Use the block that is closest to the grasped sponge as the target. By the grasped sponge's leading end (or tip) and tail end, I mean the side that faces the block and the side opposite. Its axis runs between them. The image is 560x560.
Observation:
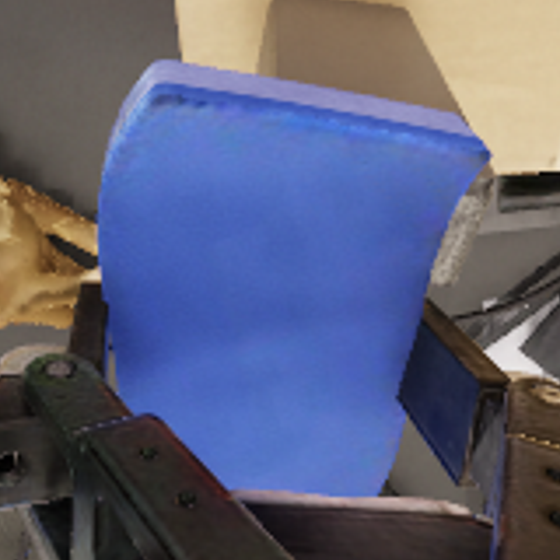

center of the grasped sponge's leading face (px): [249, 301]
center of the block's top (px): [368, 221]
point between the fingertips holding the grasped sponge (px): [245, 318]
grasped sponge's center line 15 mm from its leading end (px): [257, 343]
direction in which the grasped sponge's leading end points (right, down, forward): [0.04, -0.46, 0.89]
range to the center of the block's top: 17.7 cm
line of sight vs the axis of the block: 34°
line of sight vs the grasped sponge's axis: 37°
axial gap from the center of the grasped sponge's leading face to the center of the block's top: 12 mm
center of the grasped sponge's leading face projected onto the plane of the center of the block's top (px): [250, 271]
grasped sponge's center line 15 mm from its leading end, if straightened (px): [247, 346]
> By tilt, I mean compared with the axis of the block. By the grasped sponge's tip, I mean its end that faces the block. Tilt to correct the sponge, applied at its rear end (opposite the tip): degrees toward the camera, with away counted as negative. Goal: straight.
-2°
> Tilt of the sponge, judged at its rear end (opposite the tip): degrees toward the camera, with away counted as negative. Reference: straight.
2°
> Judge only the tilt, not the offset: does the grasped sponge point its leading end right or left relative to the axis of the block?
left
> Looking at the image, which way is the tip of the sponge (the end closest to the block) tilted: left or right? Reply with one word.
left
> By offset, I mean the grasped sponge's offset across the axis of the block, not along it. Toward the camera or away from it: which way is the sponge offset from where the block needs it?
Away
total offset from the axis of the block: 31 mm
